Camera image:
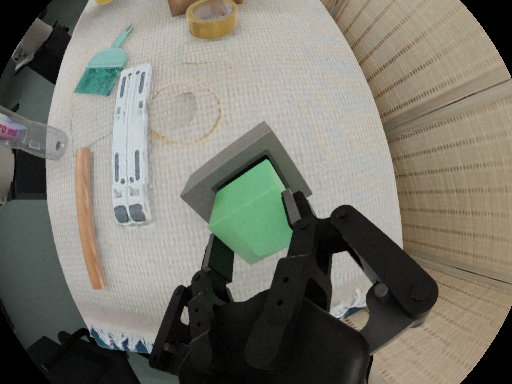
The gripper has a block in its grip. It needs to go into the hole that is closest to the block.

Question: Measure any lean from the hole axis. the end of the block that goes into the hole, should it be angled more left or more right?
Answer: left
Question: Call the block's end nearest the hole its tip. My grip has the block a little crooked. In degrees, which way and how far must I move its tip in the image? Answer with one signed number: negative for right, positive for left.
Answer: 3°
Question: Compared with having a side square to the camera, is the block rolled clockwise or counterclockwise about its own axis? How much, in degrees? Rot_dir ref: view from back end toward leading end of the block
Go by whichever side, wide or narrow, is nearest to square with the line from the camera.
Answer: counterclockwise, 32°
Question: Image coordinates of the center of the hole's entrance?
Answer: x=256, y=192
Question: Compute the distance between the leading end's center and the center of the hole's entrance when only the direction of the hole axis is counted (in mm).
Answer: 8.6 mm
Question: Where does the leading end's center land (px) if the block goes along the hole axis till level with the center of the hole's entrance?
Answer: x=256, y=192
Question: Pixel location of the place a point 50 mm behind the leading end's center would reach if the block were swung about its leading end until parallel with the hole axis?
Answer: x=263, y=232
